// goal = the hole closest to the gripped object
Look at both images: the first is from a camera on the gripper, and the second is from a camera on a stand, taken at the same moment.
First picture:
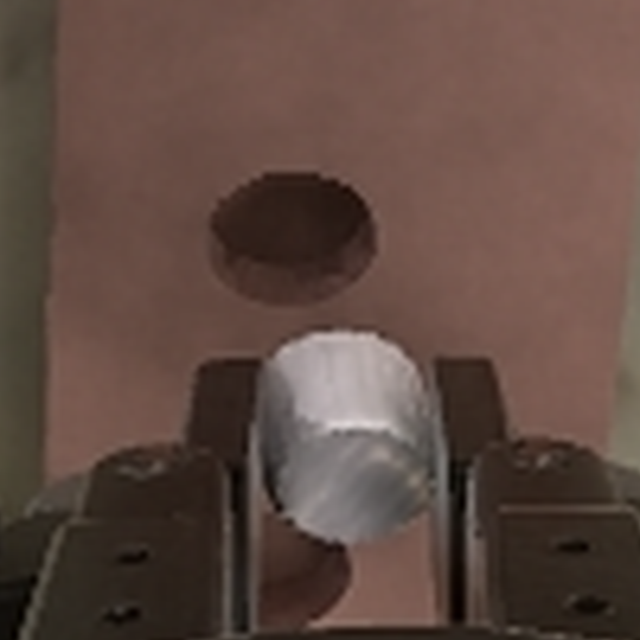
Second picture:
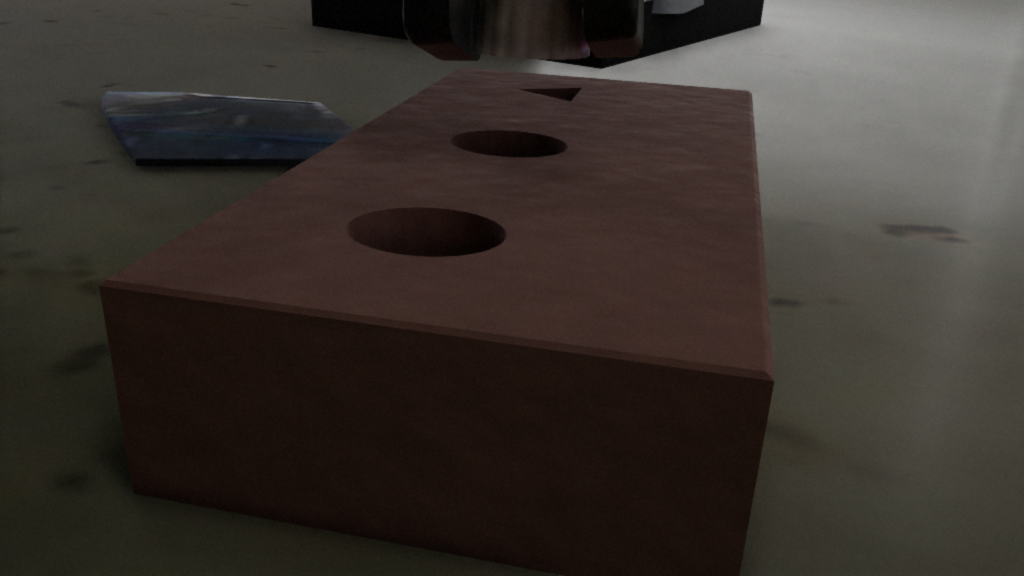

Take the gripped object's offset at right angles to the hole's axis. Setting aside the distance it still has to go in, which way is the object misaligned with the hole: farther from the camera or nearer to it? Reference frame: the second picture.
Nearer

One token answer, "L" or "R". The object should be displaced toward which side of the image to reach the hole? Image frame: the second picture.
L

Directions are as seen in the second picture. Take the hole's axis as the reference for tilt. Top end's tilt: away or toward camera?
away

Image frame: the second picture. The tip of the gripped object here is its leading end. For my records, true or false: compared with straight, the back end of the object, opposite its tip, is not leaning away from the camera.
False

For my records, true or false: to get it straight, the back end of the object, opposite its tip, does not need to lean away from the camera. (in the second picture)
True
